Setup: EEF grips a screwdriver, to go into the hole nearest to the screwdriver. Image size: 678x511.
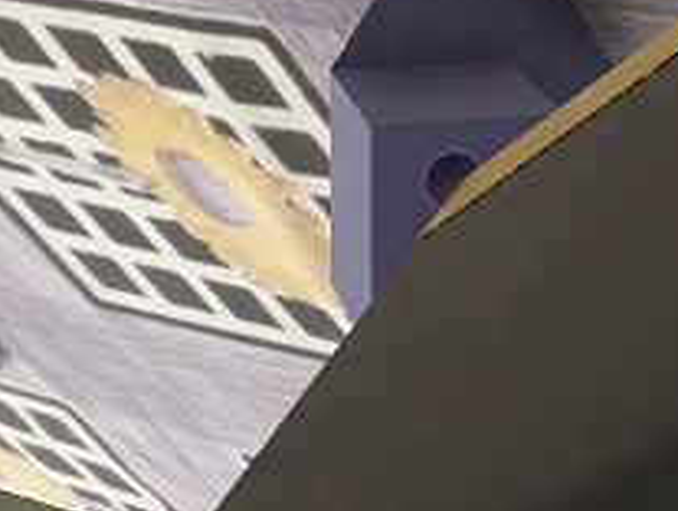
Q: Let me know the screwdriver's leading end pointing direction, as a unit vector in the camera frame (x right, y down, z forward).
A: [-0.33, 0.13, 0.94]

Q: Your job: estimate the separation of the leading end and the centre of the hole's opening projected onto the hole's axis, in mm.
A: 16.7

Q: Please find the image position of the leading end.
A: [471, 183]

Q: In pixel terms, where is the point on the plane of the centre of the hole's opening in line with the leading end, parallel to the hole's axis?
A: [446, 151]

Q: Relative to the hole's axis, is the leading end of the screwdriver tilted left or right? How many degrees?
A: Hard to tell from this view: probably between 27° left and 22° right. I'd look again from closer, or from another side.

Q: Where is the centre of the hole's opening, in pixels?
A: [454, 180]

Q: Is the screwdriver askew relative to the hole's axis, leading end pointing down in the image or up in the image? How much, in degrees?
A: Can't tell exactly from this view: probably between 10° up and 39° down. I'd look again from closer, or from another side.

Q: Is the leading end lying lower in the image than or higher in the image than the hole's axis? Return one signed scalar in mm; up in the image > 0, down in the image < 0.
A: +3.9
